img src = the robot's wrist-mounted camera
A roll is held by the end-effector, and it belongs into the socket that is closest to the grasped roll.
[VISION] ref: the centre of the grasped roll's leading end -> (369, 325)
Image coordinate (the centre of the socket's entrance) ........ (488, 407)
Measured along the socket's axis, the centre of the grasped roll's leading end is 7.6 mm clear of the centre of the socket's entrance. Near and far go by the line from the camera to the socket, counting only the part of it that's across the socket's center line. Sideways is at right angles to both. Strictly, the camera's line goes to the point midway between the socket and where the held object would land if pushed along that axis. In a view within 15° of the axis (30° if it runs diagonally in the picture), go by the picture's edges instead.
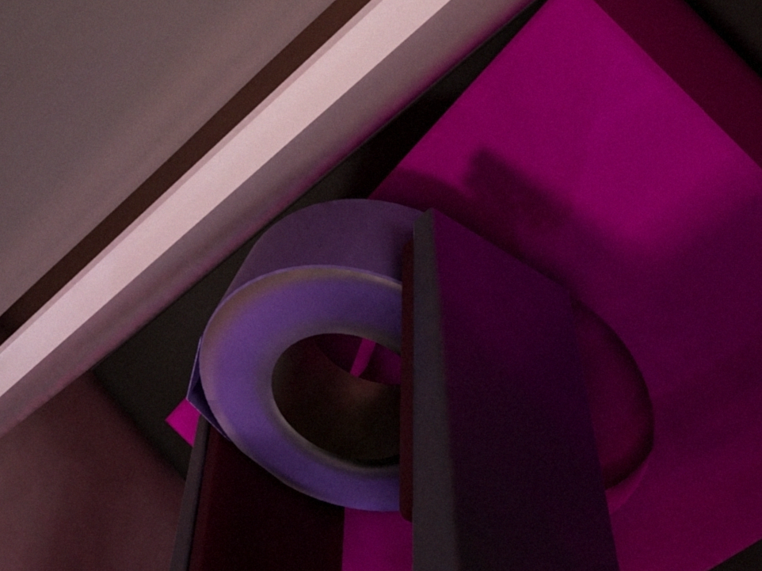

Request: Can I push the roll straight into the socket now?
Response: Not yet. Swing the roll's tail end 13° to the left and 3° nearer to the camera, pivoting on its leading end. Shift the roll 22 mm to the right and 4 mm further from the camera. Then slide it straight in.
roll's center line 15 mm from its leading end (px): (343, 389)
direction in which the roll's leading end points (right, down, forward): [0.23, -0.59, 0.78]
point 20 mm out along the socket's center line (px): (442, 478)
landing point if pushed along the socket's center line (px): (389, 304)
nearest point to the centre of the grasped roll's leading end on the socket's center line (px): (472, 433)
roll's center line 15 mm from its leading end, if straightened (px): (325, 373)
